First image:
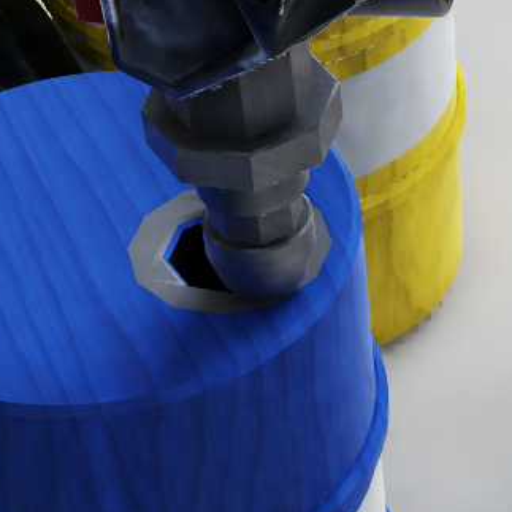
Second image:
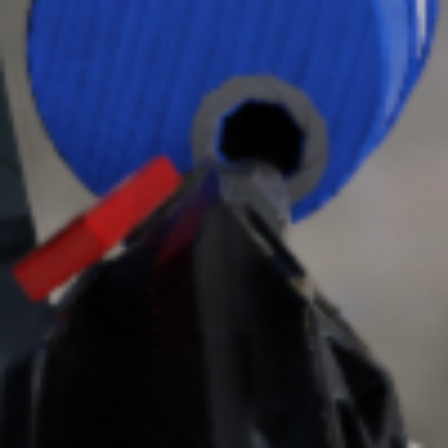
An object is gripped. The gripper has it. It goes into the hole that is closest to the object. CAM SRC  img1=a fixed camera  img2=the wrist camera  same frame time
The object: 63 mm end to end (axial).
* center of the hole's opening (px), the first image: [229, 245]
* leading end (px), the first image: [264, 271]
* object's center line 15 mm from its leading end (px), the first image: [249, 162]
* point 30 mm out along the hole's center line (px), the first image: [200, 20]
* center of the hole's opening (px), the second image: [259, 144]
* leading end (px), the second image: [256, 189]
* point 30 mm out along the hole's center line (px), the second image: [207, 199]
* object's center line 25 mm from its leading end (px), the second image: [213, 238]
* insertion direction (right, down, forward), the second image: [0.12, -0.17, 0.98]
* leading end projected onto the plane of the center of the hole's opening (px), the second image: [258, 187]
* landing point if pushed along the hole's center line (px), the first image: [265, 278]
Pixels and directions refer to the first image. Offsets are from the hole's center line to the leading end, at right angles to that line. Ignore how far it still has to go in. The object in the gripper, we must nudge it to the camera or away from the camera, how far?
Away from the camera, 6.2 mm.
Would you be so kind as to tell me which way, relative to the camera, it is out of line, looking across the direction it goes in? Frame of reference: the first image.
Toward the camera
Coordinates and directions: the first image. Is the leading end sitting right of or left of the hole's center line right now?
right
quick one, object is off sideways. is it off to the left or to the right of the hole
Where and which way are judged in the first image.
to the right
